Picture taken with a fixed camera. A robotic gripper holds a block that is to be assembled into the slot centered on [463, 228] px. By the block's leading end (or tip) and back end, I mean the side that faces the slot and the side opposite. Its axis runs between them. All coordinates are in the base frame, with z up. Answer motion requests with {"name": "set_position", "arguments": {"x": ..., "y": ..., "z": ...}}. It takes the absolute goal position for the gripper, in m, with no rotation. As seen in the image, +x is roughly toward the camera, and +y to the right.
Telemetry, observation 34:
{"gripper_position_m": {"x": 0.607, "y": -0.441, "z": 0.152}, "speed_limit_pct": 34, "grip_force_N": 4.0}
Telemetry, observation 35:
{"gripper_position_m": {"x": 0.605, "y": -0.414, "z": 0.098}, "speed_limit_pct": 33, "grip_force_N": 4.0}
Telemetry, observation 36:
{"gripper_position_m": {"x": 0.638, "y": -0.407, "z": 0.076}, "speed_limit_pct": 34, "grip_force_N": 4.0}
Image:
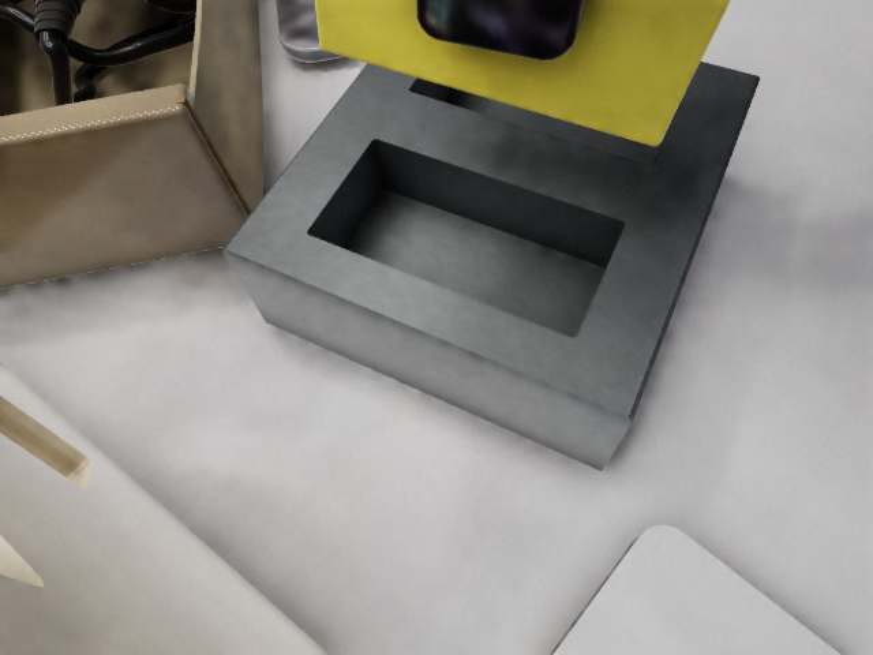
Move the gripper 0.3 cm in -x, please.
{"name": "set_position", "arguments": {"x": 0.635, "y": -0.407, "z": 0.076}}

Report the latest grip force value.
4.0 N

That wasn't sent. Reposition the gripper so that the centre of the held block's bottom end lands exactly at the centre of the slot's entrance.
{"name": "set_position", "arguments": {"x": 0.653, "y": -0.414, "z": 0.045}}
